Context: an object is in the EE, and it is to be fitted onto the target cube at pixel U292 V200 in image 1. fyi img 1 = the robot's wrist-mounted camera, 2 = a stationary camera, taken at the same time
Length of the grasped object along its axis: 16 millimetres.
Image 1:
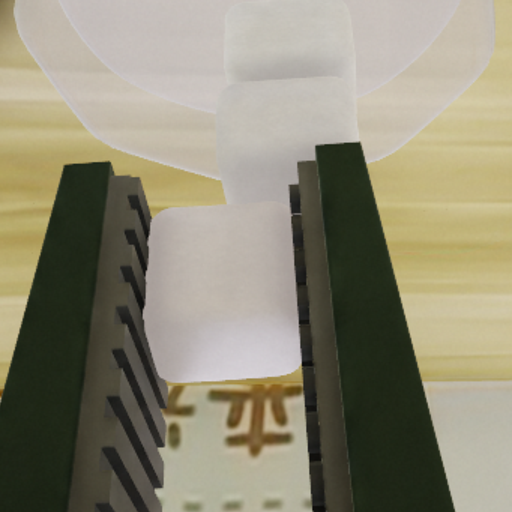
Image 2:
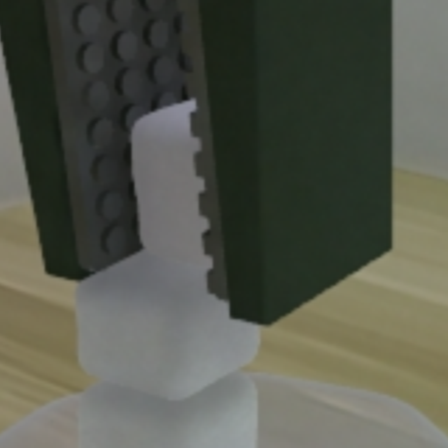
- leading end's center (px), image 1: (225, 228)
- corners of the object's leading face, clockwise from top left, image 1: (149, 199), (293, 191), (294, 253), (164, 261)
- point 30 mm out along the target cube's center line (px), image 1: (306, 473)
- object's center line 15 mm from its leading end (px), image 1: (226, 349)
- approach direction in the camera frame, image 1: [-0.05, -0.78, 0.62]
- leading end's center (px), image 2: (225, 254)
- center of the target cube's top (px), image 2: (166, 265)
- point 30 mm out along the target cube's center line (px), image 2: (155, 1)
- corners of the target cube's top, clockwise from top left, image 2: (71, 272), (159, 236), (259, 259), (174, 298)
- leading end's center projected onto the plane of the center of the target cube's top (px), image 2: (226, 275)
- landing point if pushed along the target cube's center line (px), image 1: (226, 209)
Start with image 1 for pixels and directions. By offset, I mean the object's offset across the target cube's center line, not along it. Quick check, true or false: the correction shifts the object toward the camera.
True
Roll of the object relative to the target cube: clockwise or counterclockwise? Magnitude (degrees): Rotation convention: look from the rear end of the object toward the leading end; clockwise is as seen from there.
clockwise, 3°
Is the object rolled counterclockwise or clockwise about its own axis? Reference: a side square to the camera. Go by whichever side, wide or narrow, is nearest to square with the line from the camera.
counterclockwise
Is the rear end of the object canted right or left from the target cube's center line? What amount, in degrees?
right, 1°
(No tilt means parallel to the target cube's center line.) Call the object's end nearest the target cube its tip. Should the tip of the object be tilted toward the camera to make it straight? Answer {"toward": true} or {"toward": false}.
{"toward": true}
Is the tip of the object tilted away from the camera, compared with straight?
Yes
